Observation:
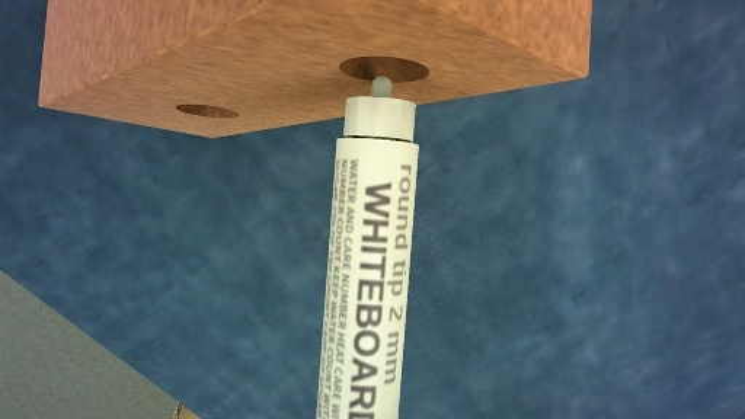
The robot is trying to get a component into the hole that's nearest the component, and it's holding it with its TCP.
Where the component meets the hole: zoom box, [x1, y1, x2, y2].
[160, 9, 570, 419]
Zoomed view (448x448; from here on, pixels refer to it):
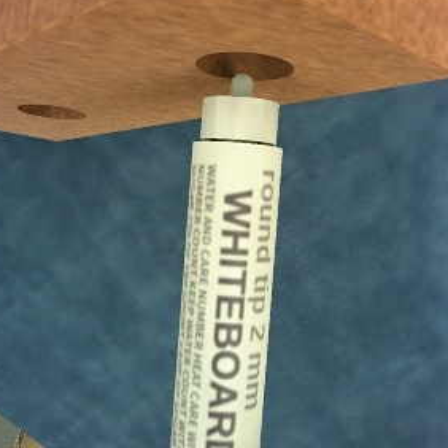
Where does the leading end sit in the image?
(243, 73)
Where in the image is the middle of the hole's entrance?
(245, 67)
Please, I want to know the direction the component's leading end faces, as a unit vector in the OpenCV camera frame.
[0.07, -1.00, -0.04]
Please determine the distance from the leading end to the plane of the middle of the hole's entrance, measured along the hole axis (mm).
0.2
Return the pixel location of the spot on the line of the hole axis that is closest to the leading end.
(244, 68)
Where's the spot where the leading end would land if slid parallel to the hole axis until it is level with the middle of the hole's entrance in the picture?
(243, 71)
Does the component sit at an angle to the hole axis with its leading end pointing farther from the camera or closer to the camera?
Closer
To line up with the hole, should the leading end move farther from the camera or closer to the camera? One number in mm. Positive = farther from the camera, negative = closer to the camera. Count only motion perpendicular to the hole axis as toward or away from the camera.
-2.9
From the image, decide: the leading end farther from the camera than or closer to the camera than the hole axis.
Farther
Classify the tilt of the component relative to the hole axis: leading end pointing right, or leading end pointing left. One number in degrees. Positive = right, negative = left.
0
